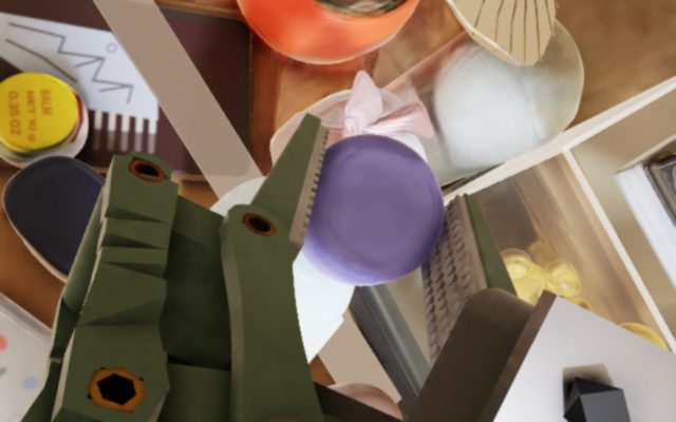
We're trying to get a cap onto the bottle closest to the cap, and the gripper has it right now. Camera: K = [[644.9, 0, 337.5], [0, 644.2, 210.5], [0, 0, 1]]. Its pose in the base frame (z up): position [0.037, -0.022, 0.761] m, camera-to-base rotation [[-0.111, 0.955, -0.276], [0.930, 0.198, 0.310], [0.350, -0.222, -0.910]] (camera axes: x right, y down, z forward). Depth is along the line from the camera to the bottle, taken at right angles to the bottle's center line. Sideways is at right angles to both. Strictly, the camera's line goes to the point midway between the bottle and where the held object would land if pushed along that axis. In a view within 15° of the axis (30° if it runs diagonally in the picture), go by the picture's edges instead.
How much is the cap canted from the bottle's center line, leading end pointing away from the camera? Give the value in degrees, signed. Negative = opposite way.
7
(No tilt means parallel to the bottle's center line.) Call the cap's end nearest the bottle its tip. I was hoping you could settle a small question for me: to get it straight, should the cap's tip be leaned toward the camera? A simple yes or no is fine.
Yes
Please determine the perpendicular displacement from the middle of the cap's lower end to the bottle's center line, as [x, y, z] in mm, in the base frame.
[2.4, -3.6, 0.0]
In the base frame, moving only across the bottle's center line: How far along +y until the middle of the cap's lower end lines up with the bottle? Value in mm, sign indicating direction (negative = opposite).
-3.6
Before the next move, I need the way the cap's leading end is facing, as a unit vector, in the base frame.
[-0.07, 0.09, -0.99]
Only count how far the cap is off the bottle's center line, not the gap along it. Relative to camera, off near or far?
Far
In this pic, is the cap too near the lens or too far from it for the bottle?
Too far
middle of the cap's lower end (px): [360, 214]
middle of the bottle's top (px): [316, 238]
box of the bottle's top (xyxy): [261, 183, 369, 294]
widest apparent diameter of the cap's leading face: 143 px
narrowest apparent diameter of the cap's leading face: 134 px
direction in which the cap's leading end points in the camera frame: [-0.25, 0.17, 0.95]
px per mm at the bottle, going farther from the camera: 2.8
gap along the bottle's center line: 28.8 mm
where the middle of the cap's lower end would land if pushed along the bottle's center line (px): [327, 233]
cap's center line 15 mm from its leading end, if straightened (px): [381, 202]
